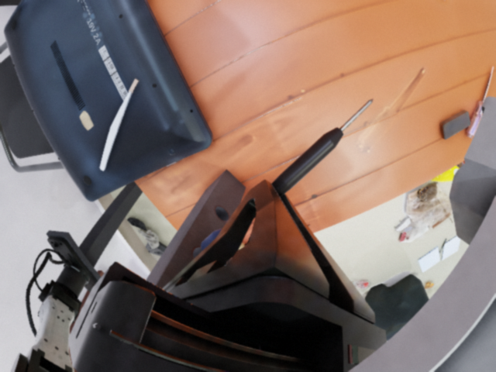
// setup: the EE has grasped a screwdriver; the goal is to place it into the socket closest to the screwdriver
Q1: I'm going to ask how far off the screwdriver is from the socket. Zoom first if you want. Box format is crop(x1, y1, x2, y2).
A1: crop(160, 200, 260, 300)
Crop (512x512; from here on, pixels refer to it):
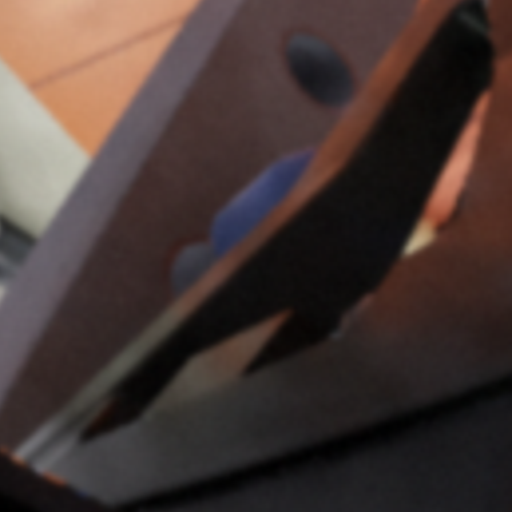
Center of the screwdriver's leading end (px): (244, 258)
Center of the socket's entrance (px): (219, 294)
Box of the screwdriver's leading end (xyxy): [204, 217, 284, 301]
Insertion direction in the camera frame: [-0.69, 0.60, 0.41]
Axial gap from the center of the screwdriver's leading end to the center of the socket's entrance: 7.3 mm
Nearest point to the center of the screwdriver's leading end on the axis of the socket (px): (252, 270)
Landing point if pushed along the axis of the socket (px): (211, 282)

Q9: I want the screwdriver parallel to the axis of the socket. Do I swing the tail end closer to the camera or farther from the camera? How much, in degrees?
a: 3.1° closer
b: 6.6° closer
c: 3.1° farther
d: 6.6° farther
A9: b

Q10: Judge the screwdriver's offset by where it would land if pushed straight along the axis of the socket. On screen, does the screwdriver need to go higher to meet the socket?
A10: No
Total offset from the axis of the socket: 1.8 mm
